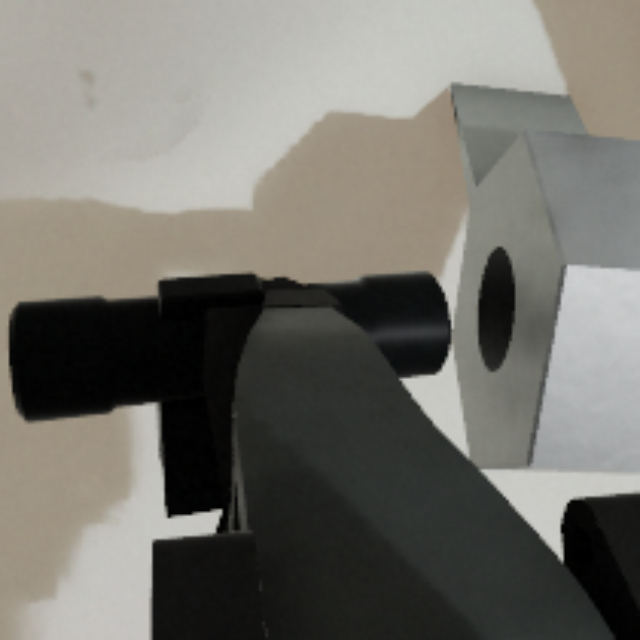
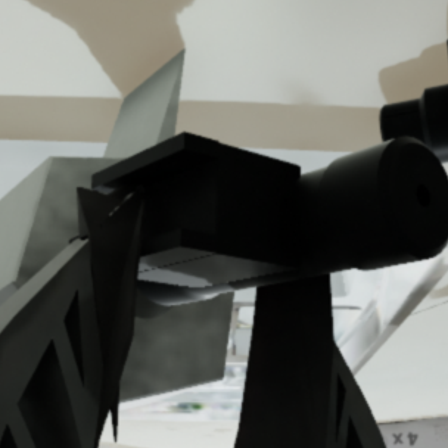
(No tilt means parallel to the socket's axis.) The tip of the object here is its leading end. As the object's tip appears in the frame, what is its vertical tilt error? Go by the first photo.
Tip tilted up

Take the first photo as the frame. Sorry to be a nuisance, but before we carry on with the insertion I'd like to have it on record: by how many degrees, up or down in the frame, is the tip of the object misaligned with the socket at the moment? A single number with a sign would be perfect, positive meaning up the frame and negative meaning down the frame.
+8.5°

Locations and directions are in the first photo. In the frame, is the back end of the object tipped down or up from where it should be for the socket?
down

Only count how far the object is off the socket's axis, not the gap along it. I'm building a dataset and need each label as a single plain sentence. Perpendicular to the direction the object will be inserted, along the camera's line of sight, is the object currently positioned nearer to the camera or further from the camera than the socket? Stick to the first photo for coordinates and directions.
It is positioned nearer to the camera.

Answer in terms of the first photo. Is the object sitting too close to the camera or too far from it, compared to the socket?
Too close

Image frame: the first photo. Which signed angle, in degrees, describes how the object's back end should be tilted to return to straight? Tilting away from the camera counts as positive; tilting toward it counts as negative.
+8.4°

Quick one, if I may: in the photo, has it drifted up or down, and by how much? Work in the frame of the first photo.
Down, 2.8 mm

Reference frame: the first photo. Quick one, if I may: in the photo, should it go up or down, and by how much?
Up, 2.8 mm

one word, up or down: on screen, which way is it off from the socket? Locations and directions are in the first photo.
down
